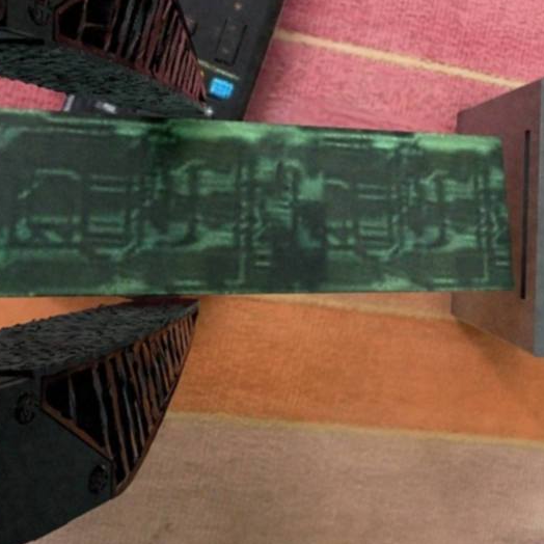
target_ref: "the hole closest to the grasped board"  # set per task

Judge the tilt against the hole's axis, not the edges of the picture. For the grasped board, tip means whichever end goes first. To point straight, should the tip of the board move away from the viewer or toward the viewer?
toward
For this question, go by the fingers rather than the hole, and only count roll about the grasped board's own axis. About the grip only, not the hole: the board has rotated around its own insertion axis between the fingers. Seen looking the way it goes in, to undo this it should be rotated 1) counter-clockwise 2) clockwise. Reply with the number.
2
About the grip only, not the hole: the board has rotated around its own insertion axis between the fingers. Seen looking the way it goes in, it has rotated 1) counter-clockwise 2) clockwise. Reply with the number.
1
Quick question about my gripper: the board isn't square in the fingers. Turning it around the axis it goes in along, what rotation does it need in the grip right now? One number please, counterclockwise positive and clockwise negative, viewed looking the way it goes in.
-17.8°
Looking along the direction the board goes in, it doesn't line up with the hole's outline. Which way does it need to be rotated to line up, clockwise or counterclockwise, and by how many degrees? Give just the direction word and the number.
clockwise 17.3
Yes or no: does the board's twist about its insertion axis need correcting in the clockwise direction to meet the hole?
Yes
